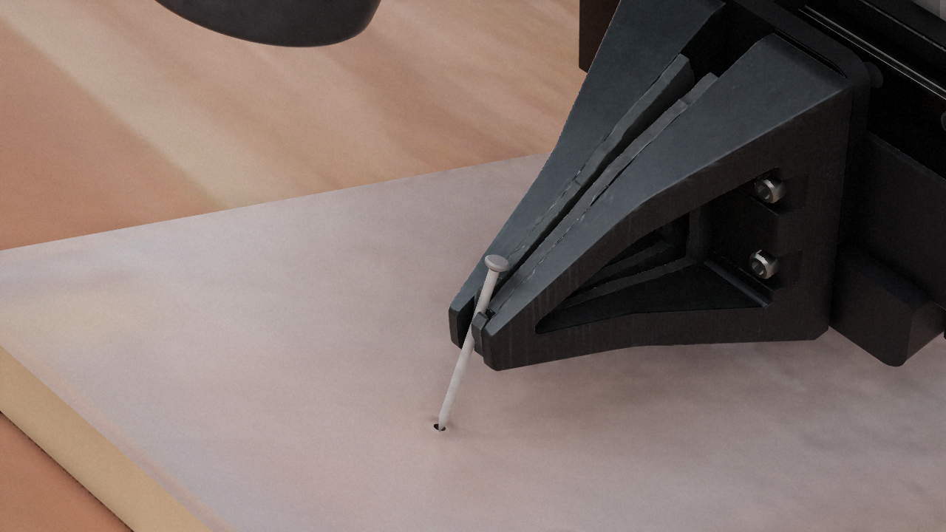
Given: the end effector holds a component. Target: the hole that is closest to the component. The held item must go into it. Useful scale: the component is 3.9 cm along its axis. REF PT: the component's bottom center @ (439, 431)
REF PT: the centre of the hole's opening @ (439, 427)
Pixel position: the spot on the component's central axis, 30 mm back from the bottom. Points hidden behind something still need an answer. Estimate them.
(484, 298)

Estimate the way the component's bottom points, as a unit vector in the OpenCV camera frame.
[-0.29, 0.85, 0.45]

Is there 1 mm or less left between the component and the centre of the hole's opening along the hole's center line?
Yes

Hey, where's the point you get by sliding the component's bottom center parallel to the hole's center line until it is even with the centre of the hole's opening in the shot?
(438, 433)

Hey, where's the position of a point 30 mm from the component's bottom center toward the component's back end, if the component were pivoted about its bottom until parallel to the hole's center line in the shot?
(483, 297)

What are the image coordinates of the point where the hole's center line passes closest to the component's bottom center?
(440, 425)

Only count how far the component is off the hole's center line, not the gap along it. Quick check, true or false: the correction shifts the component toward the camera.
False

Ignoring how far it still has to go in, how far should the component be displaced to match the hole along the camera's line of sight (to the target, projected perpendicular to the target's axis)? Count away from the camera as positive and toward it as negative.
+2.3 mm

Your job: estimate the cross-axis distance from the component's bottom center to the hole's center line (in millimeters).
2.3 mm
